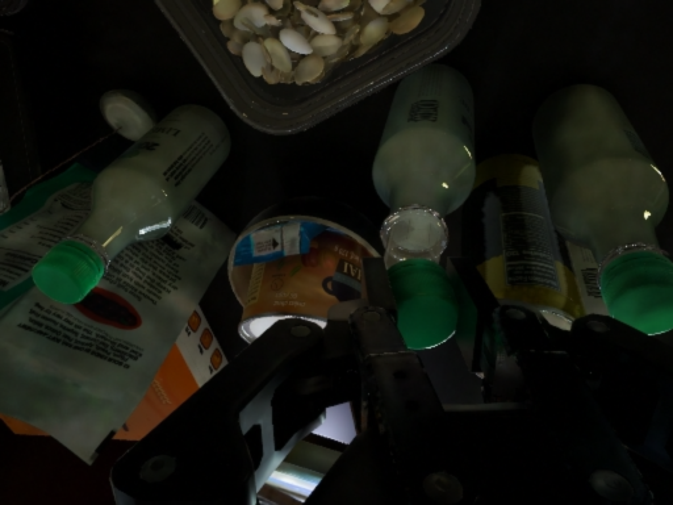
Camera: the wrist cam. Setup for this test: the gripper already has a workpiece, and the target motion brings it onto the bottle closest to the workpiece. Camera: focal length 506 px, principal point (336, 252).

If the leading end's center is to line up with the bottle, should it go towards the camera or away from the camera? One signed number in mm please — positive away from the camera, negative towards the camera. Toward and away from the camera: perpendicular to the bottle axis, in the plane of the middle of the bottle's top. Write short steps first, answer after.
Leading end at (413, 287), bottle at (410, 262)
Gap along the axis ≈ 14.1 mm
Pushed straight on, it lands at (416, 262)
Its miss has a component of 0.5 px towards the camera
Scale that way ≈ 2.11 px/mm
Offset = 0.5 / 2.11 = 0.2 mm
So: 0.2
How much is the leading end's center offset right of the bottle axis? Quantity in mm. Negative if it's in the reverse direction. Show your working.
Leading end at (413, 287), bottle at (410, 262)
Gap along the axis ≈ 14.1 mm
Pushed straight on, it lands at (416, 262)
Its miss has a component of 5.9 px right
Scale that way ≈ 2.73 px/mm
Offset = 5.9 / 2.73 = 2.2 mm
So: 2.2
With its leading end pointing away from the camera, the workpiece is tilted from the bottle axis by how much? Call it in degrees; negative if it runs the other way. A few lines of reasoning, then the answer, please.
Leading end at (413, 287)
10 mm back along its center line: (417, 306)
If it were straight, that would be at (410, 307)
The difference has a component of 1.6 px towards the camera
At about 2.19 px/mm, that's 1.6 / 2.19 = 0.7 mm
Its rear end leans asin(0.7 / 10) = 4° that way, so its leading end points away from the camera
So: 4
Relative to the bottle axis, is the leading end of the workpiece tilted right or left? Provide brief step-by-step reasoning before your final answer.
Leading end at (413, 287)
10 mm back along its center line: (417, 306)
If it were straight, that would be at (410, 307)
The difference has a component of 6.8 px right
At about 3.05 px/mm, that's 6.8 / 3.05 = 2.2 mm
Its rear end leans asin(2.2 / 10) = 13° that way, so its leading end points left
So: Left
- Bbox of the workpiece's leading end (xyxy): [377, 258, 449, 314]
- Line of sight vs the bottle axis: 39°
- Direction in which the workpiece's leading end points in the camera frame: [-0.03, -0.56, 0.83]
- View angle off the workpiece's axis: 39°
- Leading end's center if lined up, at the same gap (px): (407, 287)
